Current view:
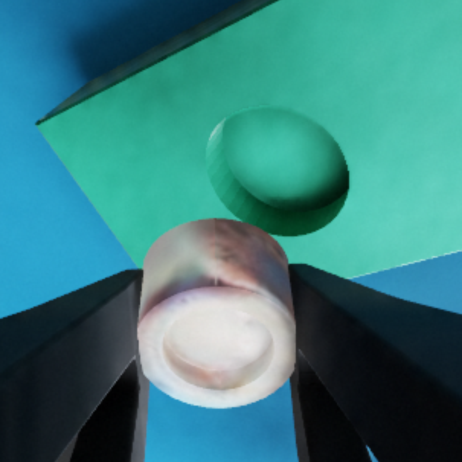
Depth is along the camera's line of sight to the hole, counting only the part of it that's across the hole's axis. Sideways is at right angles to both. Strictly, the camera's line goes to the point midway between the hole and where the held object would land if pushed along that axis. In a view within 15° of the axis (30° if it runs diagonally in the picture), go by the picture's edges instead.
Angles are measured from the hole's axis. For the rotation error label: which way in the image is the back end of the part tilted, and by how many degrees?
Right, 19°
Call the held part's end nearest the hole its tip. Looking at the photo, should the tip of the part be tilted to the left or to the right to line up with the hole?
To the right.
